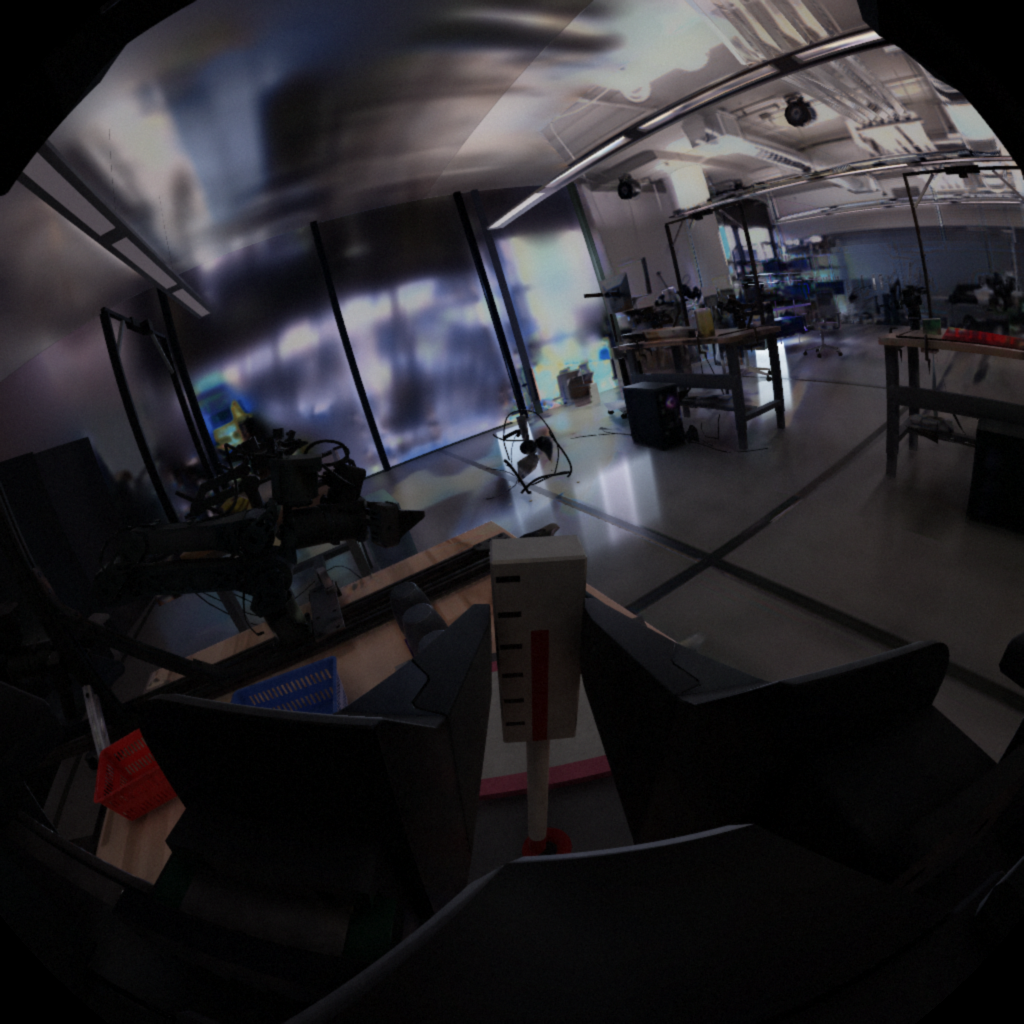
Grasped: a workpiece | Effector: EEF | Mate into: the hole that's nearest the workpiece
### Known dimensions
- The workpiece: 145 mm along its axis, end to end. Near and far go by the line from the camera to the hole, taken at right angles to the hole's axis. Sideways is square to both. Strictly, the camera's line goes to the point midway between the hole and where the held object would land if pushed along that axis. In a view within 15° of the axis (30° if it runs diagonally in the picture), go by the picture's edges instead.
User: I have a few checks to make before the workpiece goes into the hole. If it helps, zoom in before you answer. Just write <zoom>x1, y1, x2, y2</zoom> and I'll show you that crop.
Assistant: <zoom>490, 790, 590, 890</zoom>
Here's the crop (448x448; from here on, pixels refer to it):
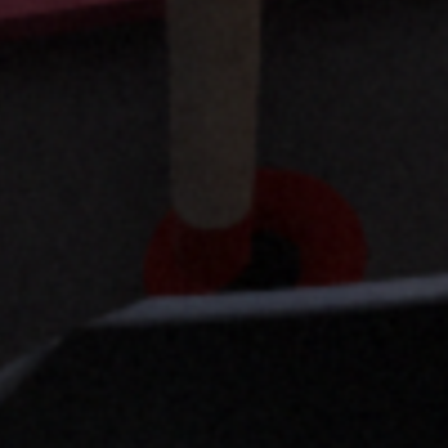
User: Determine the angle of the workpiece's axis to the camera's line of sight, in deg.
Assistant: 24 degrees
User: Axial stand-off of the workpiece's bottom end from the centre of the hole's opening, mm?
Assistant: 6.8 mm
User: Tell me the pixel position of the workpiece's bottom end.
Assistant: (211, 270)
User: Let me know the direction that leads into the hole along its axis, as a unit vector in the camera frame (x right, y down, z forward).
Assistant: [0.26, 0.89, 0.38]
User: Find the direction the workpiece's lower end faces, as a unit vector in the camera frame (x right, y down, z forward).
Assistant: [0.04, 0.92, 0.38]
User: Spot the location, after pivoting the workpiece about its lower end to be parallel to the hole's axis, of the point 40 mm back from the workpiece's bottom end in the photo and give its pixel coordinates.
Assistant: (101, 89)
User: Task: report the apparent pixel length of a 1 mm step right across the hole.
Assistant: 10.2
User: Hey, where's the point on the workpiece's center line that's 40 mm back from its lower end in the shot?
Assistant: (213, 76)
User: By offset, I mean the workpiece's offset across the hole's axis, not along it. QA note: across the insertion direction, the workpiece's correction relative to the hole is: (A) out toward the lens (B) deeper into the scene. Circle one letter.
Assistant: B
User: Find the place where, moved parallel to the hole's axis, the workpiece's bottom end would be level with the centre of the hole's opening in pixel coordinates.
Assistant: (227, 294)
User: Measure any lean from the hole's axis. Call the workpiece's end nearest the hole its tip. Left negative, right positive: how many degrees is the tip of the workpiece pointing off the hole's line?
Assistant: -12°
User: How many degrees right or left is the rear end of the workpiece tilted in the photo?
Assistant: 12° right.
